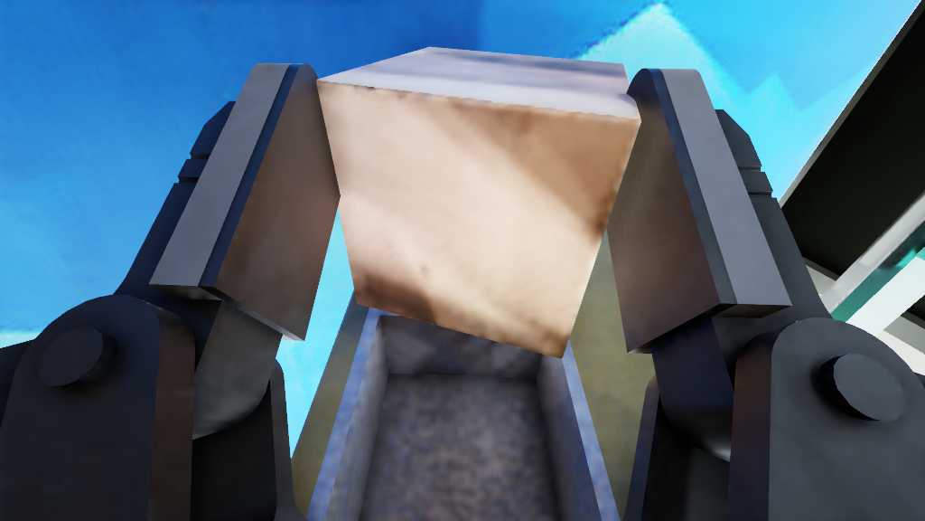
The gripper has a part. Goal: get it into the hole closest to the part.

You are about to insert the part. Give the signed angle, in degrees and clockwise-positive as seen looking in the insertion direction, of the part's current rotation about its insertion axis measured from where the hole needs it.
+17.0°

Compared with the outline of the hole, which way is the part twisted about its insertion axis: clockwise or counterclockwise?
It's twisted clockwise.

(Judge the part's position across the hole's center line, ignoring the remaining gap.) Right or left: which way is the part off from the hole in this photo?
It's off to the right.

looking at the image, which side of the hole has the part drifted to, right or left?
right

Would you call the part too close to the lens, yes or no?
No

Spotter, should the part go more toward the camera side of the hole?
Yes

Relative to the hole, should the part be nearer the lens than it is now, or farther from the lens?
Nearer

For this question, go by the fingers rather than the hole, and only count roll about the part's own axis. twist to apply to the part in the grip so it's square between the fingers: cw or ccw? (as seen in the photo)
ccw

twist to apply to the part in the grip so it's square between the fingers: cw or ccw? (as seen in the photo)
ccw

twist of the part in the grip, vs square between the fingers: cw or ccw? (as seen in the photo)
cw
